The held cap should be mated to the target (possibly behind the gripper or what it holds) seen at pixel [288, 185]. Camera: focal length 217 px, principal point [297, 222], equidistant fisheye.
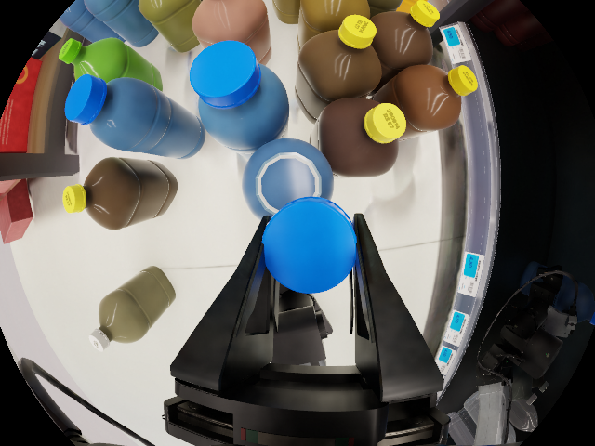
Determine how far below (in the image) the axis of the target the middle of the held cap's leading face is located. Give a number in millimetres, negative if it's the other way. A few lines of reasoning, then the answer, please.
Leading end at [311, 240], target at [288, 185]
Gap along the axis ≈ 12.6 mm
Pushed straight on, it lands at [309, 234]
Its miss has a component of 48.9 px down in the image
Scale that way ≈ 1.83 px/mm
Offset = 48.9 / 1.83 = 26.7 mm
=> 26.7

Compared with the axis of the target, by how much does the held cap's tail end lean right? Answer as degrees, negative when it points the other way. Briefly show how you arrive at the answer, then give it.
Leading end at [311, 240]
10 mm back along its center line: [310, 245]
If it were straight, that would be at [314, 245]
The difference has a component of 4.0 px left
At about 2.18 px/mm, that's 4.0 / 2.18 = 1.8 mm
Its tail end leans asin(1.8 / 10) = 10° that way, so its leading end points right
=> -10

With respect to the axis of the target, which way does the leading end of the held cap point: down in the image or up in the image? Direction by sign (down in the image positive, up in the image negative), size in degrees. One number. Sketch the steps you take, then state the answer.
Leading end at [311, 240]
10 mm back along its center line: [310, 245]
If it were straight, that would be at [314, 245]
The difference has a component of 0.8 px up in the image
At about 2.1 px/mm, that's 0.8 / 2.1 = 0.4 mm
Its tail end leans asin(0.4 / 10) = 2° that way, so its leading end points down in the image
=> 2

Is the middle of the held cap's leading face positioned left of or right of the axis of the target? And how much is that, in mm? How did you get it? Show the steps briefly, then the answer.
Leading end at [311, 240], target at [288, 185]
Gap along the axis ≈ 12.6 mm
Pushed straight on, it lands at [309, 234]
Its miss has a component of 21.0 px right
Scale that way ≈ 1.84 px/mm
Offset = 21.0 / 1.84 = 11.4 mm
=> Right, 11.4 mm

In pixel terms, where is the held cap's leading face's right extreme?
[355, 240]

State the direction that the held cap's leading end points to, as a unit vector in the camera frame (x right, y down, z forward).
[0.14, -0.15, 0.98]

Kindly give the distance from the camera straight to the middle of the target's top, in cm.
11.7 cm

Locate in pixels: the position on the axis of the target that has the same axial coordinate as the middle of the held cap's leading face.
[288, 186]
